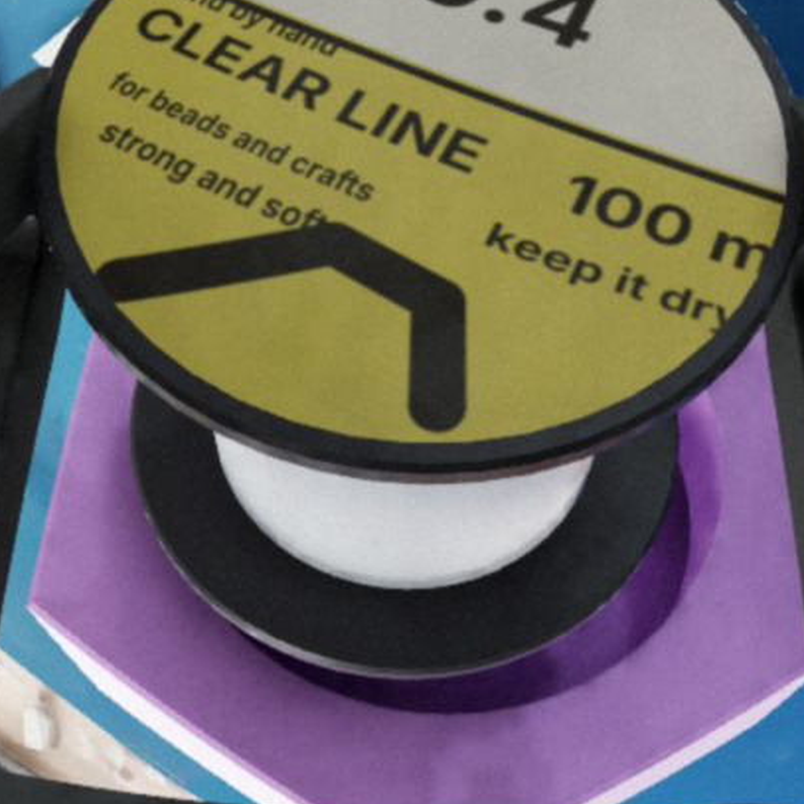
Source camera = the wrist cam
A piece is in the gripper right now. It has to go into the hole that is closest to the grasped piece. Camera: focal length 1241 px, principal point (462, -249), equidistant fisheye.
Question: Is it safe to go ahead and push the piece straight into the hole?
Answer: Not yet. Move the piece 5.3 mm to the right. Then guide it straight in.
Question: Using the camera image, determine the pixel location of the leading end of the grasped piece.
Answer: (405, 426)
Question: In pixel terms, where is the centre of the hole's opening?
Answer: (445, 450)
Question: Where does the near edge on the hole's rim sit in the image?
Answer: (435, 714)
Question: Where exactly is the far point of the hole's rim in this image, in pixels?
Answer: (454, 228)
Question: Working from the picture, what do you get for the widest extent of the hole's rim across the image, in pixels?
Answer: 559
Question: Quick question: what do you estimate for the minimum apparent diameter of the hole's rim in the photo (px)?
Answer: 482
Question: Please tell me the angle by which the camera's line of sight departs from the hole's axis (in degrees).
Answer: 24
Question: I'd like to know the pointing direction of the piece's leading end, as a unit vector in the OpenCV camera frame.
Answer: [-0.06, 0.84, 0.54]
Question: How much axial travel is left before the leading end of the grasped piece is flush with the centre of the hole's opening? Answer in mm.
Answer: 7.5 mm
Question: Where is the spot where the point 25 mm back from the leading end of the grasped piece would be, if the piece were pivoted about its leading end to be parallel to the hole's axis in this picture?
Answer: (406, 332)
